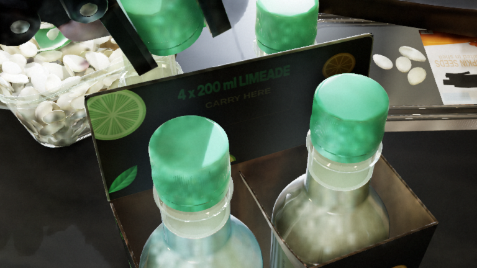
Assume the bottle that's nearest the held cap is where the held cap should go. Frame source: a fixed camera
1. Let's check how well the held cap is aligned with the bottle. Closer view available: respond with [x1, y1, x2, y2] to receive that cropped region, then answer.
[80, 0, 270, 190]
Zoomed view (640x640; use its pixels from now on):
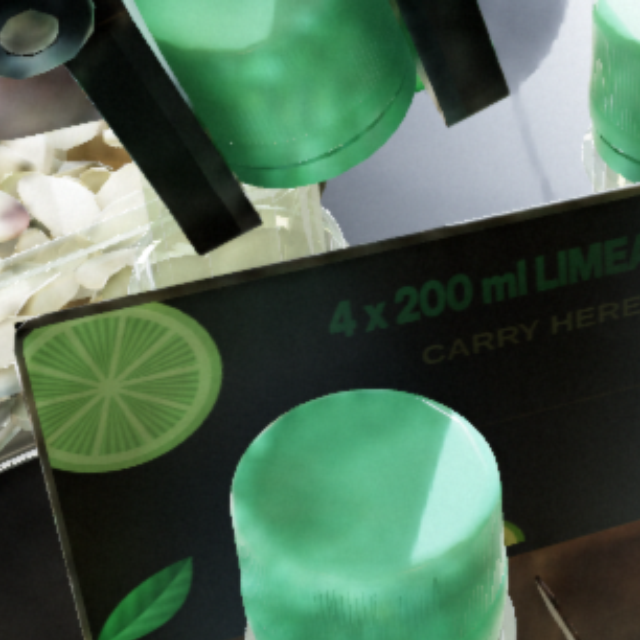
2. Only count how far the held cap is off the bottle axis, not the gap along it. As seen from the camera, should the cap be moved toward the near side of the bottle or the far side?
far
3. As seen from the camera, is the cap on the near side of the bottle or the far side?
near
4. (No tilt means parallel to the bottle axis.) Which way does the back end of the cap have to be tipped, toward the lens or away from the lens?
Away from the lens
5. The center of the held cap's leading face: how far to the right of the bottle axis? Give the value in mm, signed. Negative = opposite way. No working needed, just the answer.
9
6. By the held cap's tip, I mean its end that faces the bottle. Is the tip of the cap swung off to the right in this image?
Yes.
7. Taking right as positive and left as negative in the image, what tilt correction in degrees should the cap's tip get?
-14°
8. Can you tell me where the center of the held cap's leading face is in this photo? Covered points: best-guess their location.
x=305, y=95
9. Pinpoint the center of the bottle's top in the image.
x=223, y=149
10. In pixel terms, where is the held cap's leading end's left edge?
x=194, y=128
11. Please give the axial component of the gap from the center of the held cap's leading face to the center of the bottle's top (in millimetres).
10
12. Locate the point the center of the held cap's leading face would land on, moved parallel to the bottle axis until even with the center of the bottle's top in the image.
x=313, y=168
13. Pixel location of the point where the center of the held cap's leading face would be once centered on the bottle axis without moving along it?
x=212, y=76
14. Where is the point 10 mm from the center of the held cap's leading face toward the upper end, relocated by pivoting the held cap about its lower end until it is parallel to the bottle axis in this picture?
x=295, y=15
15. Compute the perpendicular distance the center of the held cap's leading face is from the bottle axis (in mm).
11
